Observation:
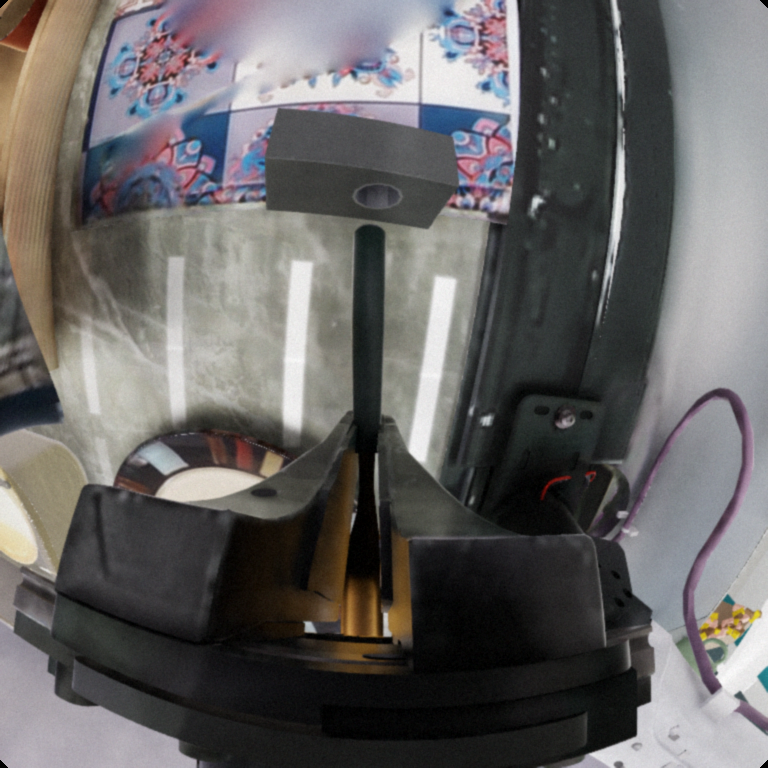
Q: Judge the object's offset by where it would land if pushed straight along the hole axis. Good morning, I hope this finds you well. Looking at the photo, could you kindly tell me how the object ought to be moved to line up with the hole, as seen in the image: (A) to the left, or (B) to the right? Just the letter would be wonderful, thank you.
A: B

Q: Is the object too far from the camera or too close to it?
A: Too far from the camera, by 10.7 mm.
